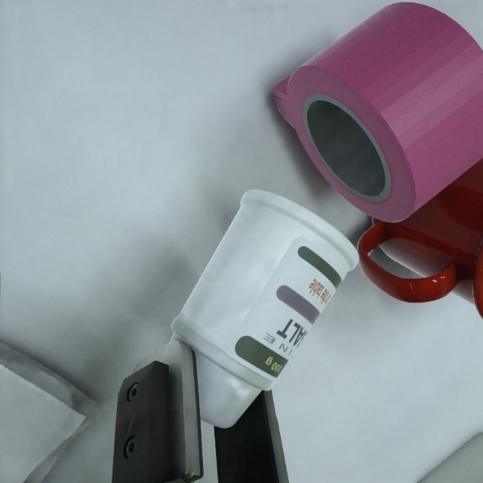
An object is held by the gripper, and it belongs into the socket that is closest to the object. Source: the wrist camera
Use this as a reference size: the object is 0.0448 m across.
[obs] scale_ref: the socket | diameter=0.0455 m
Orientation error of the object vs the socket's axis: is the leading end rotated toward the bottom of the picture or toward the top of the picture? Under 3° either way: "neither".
Up
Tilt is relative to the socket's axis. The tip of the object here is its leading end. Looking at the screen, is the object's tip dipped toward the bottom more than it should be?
No
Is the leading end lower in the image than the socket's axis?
Yes
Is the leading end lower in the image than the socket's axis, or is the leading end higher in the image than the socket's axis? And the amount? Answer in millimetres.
Lower, 13.0 mm
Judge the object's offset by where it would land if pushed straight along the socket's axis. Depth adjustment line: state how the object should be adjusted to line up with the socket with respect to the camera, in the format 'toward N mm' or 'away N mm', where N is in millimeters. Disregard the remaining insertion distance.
away 22.0 mm
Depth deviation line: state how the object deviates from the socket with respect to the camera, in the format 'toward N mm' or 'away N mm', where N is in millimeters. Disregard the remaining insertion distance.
toward 22.0 mm
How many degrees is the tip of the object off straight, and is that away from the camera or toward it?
2.7°, away from the camera
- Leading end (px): (301, 226)
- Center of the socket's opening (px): (343, 150)
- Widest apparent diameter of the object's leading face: 132 px
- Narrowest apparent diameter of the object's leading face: 35 px
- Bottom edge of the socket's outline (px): (378, 194)
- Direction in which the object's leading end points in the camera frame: [0.55, -0.82, 0.16]
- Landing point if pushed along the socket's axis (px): (386, 161)
